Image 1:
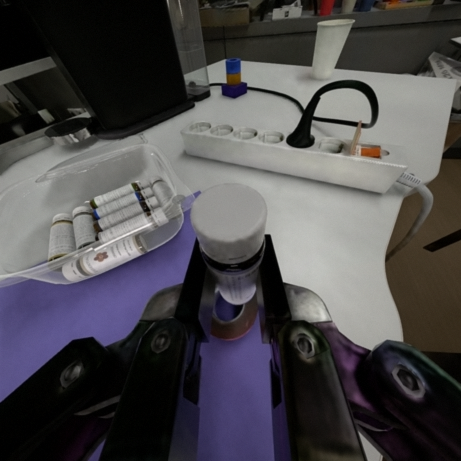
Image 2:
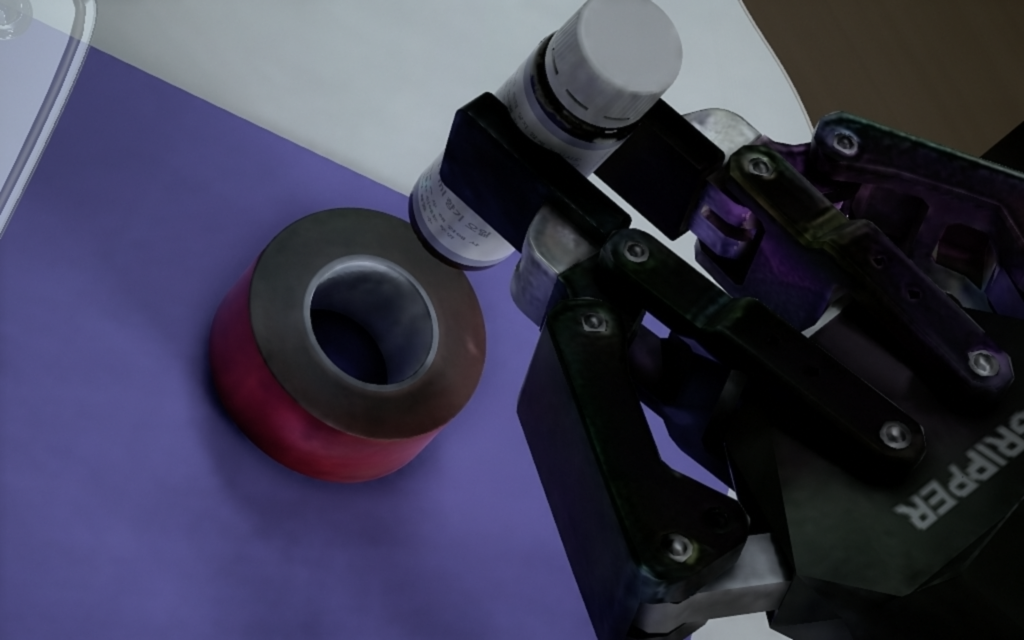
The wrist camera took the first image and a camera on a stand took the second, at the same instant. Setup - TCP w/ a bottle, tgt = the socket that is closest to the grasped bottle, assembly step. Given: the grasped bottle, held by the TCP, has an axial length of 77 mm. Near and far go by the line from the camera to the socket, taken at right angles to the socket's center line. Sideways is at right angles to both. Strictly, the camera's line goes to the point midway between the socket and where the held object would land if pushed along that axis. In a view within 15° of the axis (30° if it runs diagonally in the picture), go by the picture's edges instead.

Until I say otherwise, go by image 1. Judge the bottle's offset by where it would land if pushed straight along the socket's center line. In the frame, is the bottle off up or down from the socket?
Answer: up

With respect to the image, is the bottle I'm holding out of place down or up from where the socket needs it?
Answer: up

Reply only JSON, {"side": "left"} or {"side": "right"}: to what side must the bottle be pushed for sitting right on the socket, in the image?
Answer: {"side": "left"}

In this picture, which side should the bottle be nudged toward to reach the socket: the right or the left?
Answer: It should be nudged toward the left.

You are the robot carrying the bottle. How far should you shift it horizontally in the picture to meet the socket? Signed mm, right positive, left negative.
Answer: -9.7 mm
